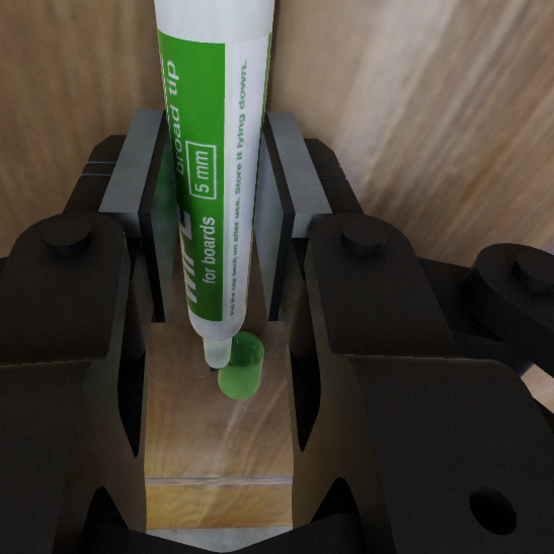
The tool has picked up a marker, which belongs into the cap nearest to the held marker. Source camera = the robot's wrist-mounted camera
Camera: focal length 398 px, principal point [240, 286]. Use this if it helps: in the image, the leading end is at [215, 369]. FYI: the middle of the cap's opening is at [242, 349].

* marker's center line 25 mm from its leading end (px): [214, 323]
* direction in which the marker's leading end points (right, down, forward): [-0.04, 0.69, 0.72]
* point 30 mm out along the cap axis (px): [247, 298]
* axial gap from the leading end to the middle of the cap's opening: 2.0 mm
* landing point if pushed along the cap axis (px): [215, 372]
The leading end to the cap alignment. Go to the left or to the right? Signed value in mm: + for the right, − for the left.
9.0
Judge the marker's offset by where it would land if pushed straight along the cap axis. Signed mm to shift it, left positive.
-9.0 mm
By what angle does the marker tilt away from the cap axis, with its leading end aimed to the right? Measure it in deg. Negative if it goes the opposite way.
1
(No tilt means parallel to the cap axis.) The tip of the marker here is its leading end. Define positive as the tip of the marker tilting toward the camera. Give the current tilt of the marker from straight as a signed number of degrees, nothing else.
4
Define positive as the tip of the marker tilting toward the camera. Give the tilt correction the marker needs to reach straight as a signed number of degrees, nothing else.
-4
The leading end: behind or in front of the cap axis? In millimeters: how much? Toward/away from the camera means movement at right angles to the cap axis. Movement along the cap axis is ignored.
9.6 mm in front
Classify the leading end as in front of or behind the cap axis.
in front
